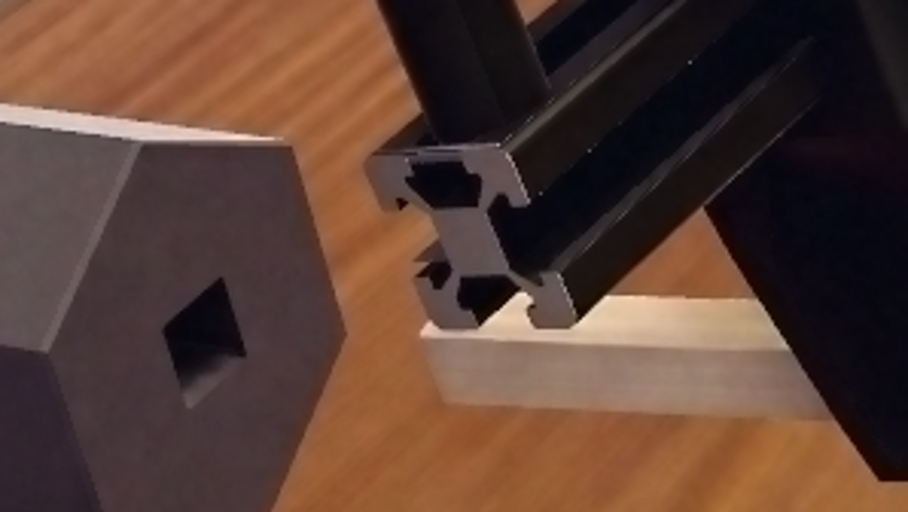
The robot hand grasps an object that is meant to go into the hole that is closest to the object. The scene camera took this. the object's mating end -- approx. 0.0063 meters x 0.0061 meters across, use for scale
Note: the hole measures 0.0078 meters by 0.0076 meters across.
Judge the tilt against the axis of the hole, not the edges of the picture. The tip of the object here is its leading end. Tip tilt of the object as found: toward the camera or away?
As found, the tip is tilted 5° away from the camera.
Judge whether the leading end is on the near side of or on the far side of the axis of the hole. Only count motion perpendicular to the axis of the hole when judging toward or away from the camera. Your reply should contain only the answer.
Near side
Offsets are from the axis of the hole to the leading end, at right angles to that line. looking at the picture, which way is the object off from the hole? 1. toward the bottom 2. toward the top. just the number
2
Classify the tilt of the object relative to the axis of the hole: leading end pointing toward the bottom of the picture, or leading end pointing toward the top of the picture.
Down
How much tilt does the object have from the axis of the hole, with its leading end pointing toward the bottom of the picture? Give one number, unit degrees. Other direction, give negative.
6
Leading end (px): (447,347)
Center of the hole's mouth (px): (205,343)
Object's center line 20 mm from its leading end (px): (664,352)
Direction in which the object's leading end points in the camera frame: [-0.78, -0.04, 0.63]
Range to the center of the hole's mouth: 29.0 cm
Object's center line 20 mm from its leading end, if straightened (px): (675,383)
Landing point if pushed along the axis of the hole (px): (190,305)
